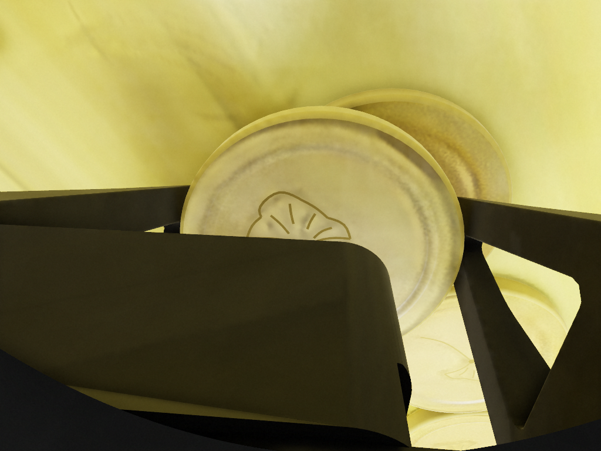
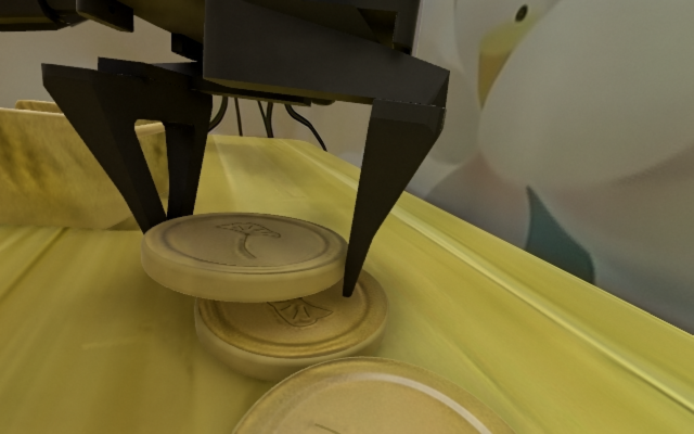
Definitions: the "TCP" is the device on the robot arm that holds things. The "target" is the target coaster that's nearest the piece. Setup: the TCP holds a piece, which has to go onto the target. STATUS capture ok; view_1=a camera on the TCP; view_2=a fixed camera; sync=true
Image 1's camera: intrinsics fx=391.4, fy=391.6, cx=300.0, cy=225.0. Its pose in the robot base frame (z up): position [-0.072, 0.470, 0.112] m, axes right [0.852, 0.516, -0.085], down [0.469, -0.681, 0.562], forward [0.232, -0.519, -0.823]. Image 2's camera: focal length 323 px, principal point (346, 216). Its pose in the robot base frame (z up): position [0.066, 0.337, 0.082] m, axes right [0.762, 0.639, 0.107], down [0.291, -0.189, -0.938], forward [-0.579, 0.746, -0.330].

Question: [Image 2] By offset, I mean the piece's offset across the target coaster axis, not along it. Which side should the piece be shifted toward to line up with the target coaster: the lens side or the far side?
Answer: the lens side

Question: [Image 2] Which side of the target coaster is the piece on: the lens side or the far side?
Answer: the far side

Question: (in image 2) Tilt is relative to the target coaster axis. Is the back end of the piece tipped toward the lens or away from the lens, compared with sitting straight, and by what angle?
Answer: Away from the lens, 6°

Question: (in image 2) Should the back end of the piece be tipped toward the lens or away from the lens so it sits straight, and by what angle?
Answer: Toward the lens, 6°
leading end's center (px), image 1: (319, 240)
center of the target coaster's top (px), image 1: (382, 220)
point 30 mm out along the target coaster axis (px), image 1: (392, 283)
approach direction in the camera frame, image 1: [0.08, -0.56, 0.82]
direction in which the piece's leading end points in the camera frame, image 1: [0.07, -0.47, 0.88]
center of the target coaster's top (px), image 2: (297, 291)
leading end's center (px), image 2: (253, 256)
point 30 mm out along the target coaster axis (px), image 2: (301, 225)
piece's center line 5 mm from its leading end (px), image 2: (254, 244)
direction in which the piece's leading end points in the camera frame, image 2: [-0.13, 0.96, 0.23]
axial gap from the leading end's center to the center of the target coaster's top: 12.8 mm
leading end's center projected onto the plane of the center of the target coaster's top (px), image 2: (253, 283)
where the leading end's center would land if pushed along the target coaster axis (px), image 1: (321, 217)
